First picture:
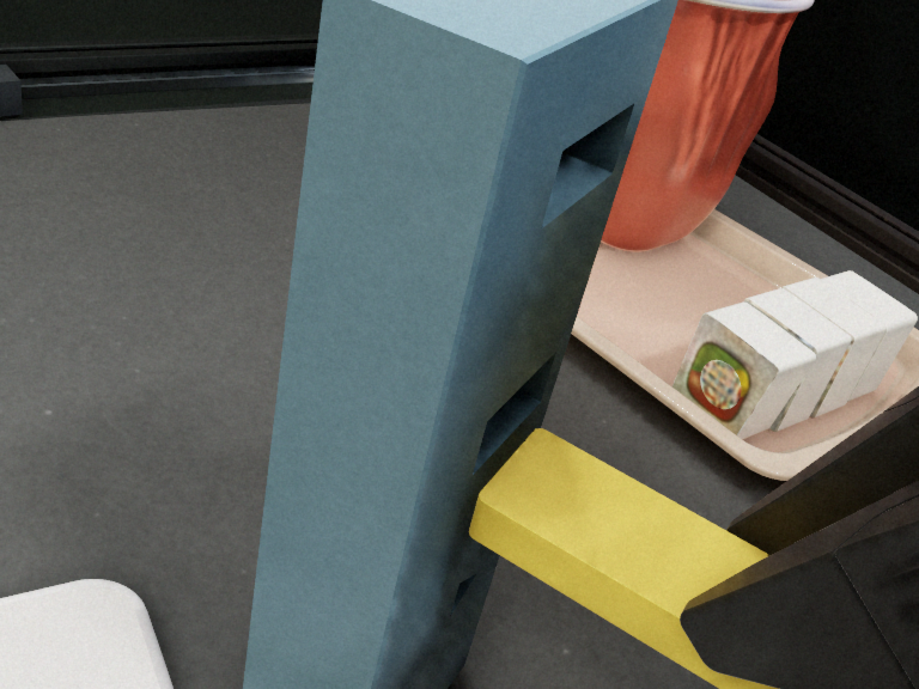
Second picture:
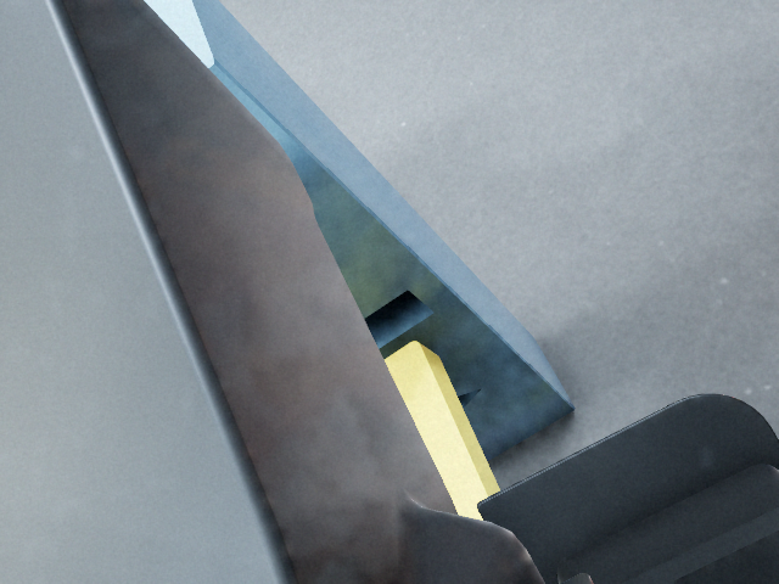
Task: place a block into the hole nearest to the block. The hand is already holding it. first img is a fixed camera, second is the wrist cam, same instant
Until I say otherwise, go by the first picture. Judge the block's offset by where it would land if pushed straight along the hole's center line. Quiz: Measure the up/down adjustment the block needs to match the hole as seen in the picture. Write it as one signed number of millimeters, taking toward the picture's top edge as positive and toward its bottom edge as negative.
+12.0 mm
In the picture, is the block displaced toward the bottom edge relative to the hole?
Yes
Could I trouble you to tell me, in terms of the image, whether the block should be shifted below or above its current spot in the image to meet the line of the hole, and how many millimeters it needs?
Above, 12.0 mm
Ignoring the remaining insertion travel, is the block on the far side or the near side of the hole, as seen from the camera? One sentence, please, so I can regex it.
It is on the far side.
